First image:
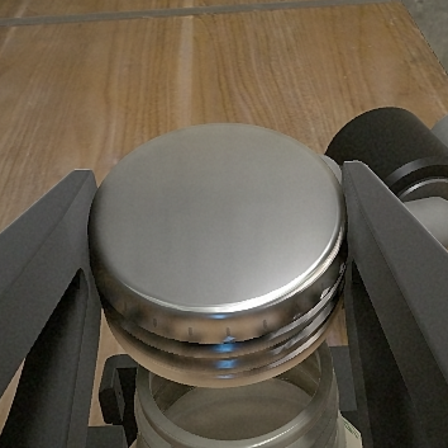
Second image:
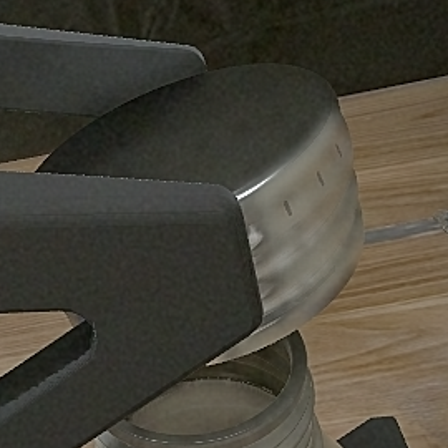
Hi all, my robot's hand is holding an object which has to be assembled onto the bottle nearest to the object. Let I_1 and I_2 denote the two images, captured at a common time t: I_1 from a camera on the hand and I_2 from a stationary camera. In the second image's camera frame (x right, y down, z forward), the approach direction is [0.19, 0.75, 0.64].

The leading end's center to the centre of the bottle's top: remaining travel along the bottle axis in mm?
16.2 mm
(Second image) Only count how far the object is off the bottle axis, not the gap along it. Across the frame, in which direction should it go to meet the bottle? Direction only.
left
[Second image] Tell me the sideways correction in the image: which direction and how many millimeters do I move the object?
Left, 3.8 mm
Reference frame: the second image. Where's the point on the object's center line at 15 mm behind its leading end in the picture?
(167, 156)
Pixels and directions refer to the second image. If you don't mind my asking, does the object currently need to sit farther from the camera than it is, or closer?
closer
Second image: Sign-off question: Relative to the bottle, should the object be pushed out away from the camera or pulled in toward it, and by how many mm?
In toward the camera, 0.7 mm
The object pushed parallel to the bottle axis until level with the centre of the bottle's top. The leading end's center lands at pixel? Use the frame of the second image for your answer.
(215, 348)
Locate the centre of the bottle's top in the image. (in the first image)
(234, 363)
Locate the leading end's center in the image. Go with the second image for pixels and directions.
(204, 258)
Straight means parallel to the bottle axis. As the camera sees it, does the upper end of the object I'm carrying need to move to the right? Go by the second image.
Yes
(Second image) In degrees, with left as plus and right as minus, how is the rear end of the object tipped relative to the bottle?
+11°
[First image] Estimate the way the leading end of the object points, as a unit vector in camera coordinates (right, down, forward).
[0.00, 0.70, 0.71]
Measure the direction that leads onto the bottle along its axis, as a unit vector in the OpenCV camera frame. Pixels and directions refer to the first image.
[0.03, 0.82, 0.57]
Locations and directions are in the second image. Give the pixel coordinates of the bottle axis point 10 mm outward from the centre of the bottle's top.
(182, 302)
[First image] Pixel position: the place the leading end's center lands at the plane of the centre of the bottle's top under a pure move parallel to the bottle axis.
(230, 346)
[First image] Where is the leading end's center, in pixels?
(224, 276)
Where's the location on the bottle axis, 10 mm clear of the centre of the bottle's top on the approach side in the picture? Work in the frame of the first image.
(231, 321)
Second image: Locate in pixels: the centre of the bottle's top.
(190, 355)
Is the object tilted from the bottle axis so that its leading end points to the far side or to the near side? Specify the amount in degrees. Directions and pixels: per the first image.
far side, 11°
